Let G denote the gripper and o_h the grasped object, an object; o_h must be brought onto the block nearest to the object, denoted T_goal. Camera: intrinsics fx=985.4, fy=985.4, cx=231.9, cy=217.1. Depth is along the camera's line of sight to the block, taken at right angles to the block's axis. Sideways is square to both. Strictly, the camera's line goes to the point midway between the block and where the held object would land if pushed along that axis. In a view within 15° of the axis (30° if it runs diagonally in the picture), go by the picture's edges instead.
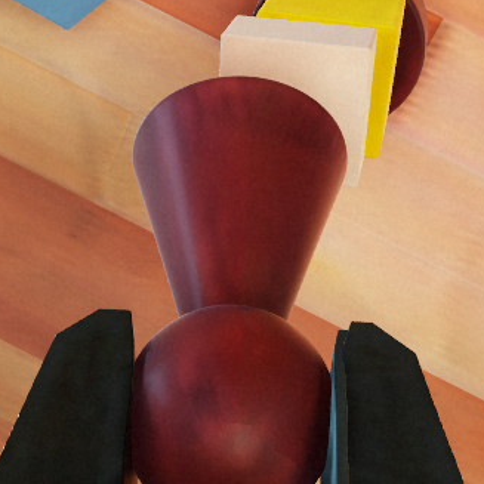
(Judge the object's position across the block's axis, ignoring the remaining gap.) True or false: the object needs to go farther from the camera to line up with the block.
False

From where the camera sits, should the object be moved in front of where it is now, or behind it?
in front

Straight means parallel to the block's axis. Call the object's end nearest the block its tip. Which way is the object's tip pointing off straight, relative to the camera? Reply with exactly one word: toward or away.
toward

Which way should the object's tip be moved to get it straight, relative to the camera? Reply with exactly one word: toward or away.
away

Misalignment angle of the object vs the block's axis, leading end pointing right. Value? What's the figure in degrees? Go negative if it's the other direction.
-17

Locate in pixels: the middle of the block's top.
(290, 113)

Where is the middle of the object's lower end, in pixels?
(239, 157)

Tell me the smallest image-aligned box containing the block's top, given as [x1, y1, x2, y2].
[214, 32, 373, 190]

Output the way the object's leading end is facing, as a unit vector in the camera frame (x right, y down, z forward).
[0.03, -0.72, 0.69]

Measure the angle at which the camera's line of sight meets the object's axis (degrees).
43

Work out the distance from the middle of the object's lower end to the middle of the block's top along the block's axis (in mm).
11.6

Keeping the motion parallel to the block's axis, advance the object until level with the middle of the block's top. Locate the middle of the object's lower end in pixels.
(251, 134)

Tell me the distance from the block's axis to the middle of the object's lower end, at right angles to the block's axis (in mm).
8.9
